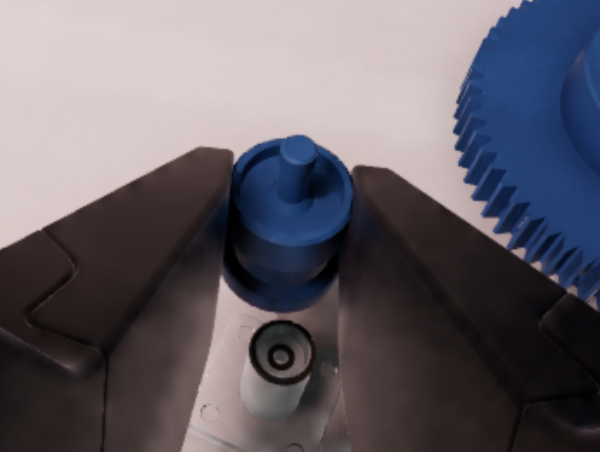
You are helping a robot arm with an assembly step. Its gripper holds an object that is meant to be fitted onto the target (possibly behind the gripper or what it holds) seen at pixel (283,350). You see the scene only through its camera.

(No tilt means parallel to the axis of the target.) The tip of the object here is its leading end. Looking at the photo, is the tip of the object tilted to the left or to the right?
To the right.
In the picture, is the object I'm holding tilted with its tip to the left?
No
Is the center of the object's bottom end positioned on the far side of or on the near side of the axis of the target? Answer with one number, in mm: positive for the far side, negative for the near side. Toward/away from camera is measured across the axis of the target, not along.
6.1
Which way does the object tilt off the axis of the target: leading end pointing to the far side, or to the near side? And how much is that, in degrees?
Near side, 2°
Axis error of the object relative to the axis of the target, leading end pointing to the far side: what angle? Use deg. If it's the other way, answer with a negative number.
-2
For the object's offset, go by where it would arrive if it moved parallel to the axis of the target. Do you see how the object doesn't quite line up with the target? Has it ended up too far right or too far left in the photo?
It's ended up too far left.
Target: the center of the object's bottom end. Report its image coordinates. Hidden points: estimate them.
(279, 257)
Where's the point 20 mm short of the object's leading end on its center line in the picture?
(297, 159)
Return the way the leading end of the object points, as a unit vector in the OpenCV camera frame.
[-0.05, 0.60, 0.80]
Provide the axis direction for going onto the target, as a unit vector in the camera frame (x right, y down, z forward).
[-0.08, 0.56, 0.82]
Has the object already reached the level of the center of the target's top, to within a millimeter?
No
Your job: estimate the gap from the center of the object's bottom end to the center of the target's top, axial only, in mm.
11.5 mm
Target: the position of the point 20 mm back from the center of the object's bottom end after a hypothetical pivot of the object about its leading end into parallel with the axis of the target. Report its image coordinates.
(302, 166)
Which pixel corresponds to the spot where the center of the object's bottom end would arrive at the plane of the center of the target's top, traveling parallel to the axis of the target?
(268, 298)
